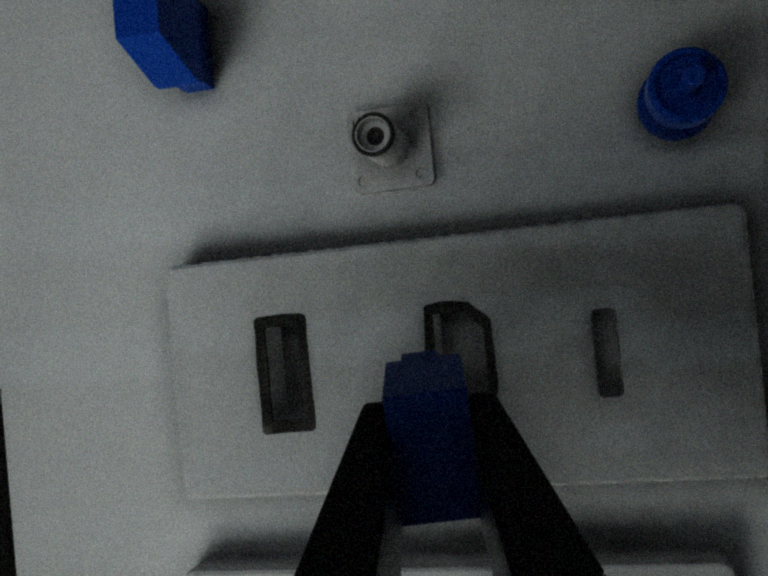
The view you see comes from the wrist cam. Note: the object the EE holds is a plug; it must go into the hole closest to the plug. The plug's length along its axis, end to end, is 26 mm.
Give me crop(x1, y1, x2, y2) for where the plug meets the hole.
crop(320, 170, 590, 440)
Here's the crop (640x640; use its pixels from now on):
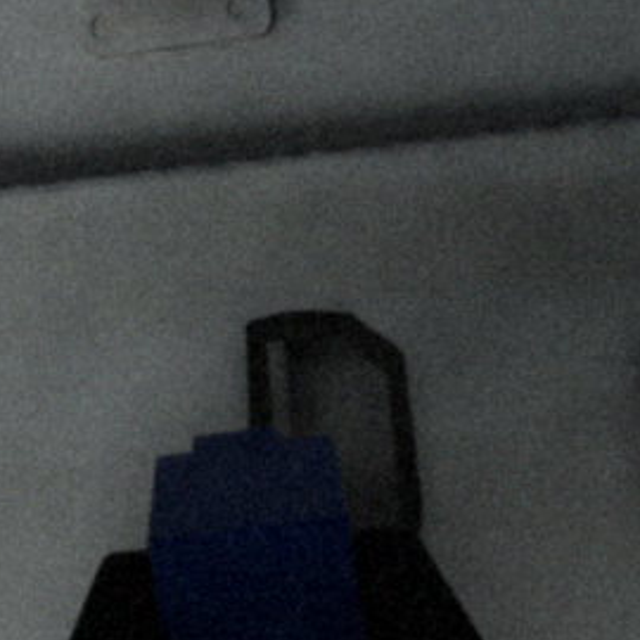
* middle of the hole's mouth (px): (330, 446)
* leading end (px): (260, 532)
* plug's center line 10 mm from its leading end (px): (263, 583)
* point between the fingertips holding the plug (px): (243, 580)
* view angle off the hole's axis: 9°
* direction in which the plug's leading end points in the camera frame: [0.04, -0.23, 0.97]
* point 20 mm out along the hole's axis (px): (295, 472)
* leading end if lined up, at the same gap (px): (308, 463)
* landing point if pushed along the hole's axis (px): (286, 510)
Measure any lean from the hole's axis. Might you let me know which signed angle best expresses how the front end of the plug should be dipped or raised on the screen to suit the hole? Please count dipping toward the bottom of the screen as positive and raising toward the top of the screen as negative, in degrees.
+13°
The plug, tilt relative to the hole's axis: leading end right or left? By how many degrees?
left, 10°
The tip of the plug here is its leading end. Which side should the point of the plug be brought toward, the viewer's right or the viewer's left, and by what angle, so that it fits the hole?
The viewer's right, 10°
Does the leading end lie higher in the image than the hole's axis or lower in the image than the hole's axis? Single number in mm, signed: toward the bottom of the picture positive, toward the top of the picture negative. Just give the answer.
+5.4
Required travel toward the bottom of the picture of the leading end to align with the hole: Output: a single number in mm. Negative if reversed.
-5.4
